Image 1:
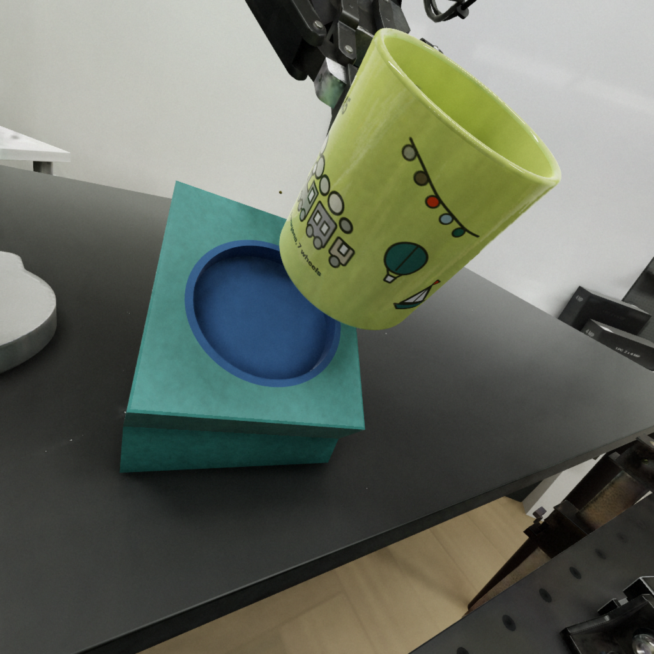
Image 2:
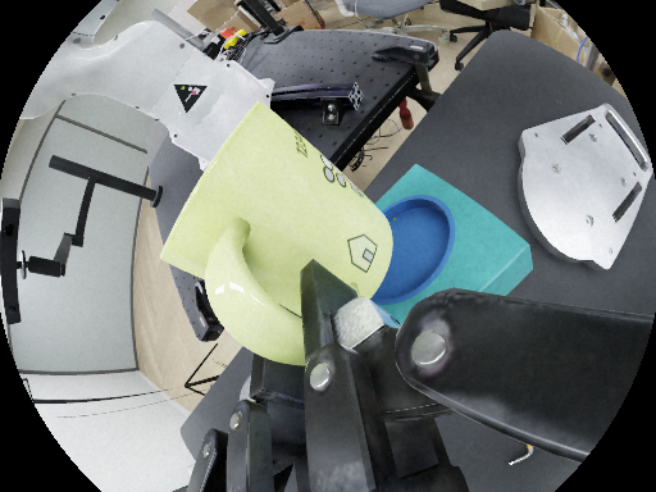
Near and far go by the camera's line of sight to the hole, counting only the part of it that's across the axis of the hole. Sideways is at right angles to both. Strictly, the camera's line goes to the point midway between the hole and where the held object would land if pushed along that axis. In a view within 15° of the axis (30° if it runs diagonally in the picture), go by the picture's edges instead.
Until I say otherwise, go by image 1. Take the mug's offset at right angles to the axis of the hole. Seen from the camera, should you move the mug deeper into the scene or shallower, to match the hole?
Shallower

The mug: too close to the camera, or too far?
Too far

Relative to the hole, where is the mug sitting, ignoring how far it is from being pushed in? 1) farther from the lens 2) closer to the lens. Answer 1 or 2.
1

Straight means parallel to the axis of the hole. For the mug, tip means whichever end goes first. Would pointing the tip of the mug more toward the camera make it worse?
Yes

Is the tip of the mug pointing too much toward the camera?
Yes

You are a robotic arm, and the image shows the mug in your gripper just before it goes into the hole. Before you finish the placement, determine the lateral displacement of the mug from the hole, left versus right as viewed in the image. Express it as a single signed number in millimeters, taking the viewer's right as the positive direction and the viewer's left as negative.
+17.7 mm

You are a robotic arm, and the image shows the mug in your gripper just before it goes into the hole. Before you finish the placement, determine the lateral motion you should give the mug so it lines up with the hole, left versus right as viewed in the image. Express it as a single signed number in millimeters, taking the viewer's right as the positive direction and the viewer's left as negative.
-17.7 mm

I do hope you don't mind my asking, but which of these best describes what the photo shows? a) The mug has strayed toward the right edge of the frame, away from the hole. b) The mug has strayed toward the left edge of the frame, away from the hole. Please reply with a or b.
a

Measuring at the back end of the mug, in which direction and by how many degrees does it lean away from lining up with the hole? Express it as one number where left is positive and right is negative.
+6°

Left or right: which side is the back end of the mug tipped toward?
Left
